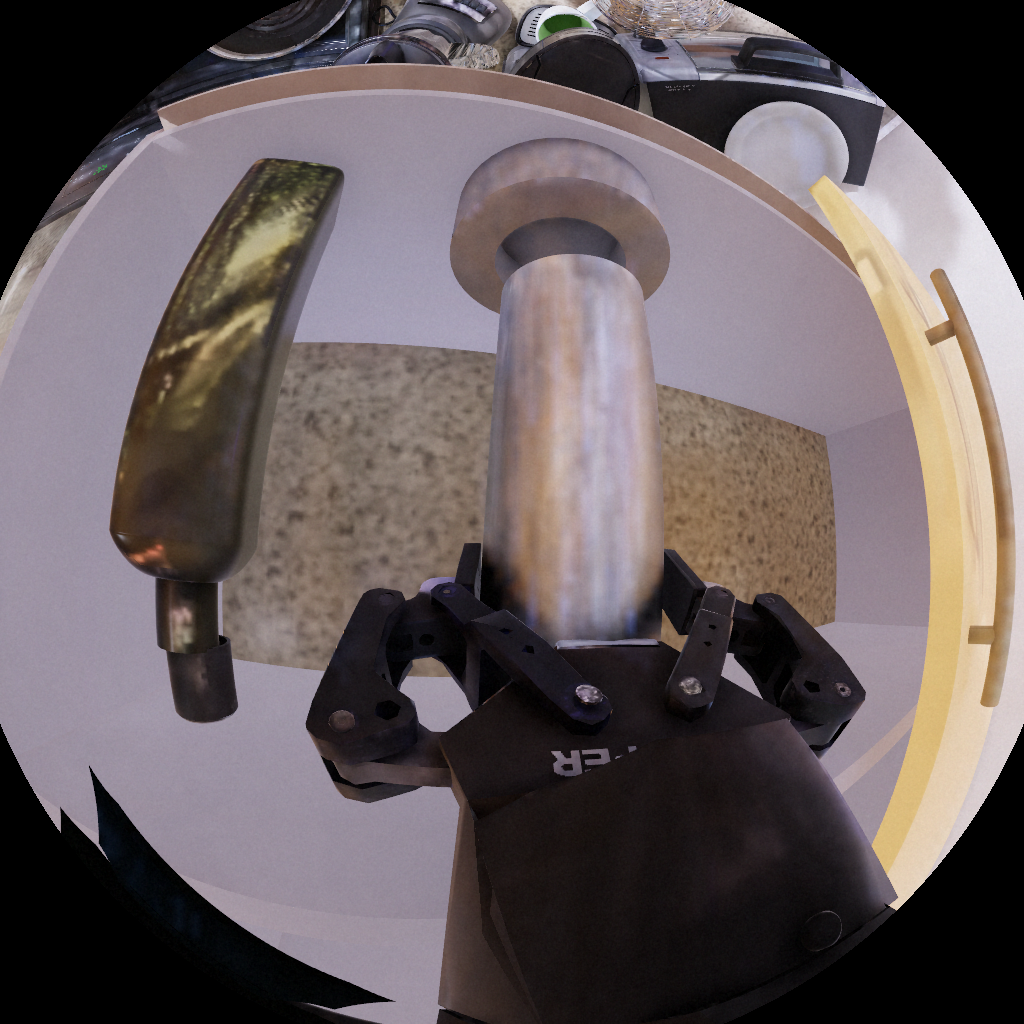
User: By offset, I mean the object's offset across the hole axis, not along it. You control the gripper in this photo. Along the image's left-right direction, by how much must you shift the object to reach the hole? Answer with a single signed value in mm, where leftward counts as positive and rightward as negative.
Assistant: +5 mm

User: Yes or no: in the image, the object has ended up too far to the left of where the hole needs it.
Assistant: No

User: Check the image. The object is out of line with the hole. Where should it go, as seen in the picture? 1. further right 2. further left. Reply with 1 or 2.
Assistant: 2

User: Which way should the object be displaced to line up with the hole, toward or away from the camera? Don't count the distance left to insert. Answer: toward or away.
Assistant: away

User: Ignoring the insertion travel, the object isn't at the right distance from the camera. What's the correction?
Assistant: Move it farther from the camera.

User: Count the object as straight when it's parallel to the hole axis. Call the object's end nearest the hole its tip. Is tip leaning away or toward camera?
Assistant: toward
